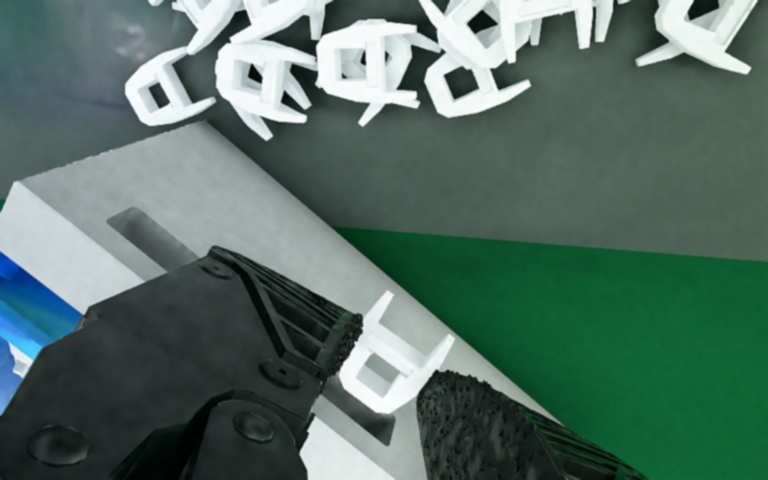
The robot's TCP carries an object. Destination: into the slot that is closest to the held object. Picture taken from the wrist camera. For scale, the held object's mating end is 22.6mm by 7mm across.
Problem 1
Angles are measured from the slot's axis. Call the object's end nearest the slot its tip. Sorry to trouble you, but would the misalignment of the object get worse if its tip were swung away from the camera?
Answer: Yes

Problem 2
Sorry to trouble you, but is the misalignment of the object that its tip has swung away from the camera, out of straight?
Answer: Yes

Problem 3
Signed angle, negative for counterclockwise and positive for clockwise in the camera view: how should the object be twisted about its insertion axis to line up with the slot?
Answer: -9°

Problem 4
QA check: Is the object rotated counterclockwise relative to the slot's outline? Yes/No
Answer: No

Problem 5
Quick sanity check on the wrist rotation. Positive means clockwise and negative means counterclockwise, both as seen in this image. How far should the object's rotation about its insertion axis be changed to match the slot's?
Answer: -9°

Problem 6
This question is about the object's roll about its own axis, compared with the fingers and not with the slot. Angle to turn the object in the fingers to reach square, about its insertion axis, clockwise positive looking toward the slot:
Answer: -11°

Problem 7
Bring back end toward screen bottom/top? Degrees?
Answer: Toward screen bottom, 11°

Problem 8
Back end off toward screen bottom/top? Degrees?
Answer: Toward screen top, 11°
